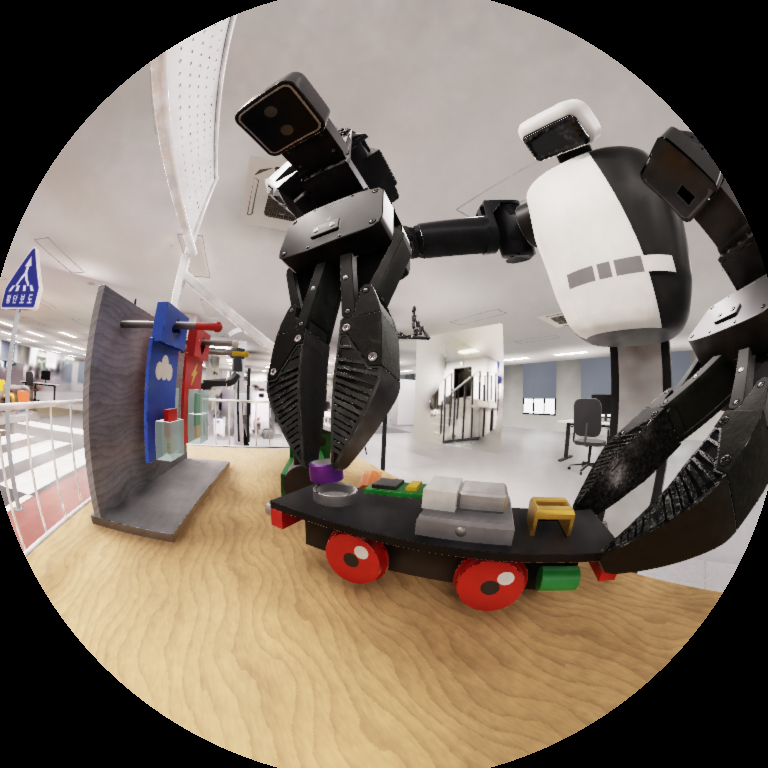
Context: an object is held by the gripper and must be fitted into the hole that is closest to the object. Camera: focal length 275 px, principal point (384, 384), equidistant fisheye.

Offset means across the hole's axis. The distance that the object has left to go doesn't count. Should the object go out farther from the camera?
No
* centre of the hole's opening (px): (335, 488)
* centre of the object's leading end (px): (327, 479)
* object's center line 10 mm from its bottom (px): (325, 461)
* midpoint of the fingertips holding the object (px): (324, 468)
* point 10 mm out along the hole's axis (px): (335, 470)
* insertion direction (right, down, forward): [-0.04, 1.00, -0.05]
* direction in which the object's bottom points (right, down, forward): [0.08, 1.00, -0.05]
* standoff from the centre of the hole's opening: 3.1 mm
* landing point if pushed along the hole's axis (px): (327, 485)
